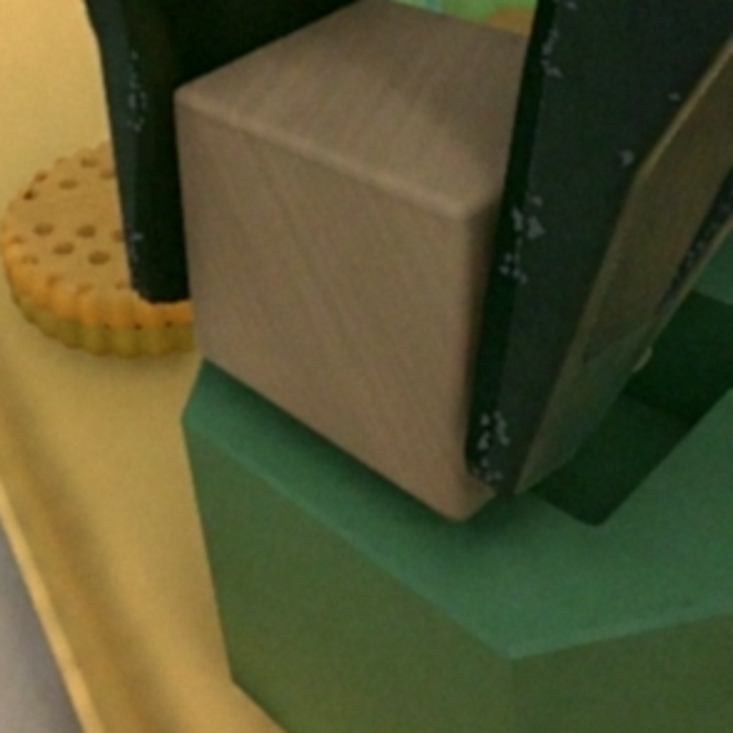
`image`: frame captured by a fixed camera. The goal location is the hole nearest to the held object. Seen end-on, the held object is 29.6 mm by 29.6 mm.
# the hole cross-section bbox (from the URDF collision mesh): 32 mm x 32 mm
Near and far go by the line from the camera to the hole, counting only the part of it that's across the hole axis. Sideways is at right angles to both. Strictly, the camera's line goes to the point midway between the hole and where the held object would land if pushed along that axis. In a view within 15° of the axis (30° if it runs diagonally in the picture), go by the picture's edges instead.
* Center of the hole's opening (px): (523, 337)
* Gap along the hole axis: 2.7 mm
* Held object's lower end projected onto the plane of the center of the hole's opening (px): (414, 378)
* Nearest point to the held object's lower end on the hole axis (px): (522, 315)
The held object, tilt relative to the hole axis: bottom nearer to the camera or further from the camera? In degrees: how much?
Nearer, 3°
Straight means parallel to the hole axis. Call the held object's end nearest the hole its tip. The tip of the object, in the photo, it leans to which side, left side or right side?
left
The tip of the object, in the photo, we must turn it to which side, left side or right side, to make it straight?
right
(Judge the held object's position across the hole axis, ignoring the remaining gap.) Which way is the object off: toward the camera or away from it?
Toward the camera, 6.6 mm.
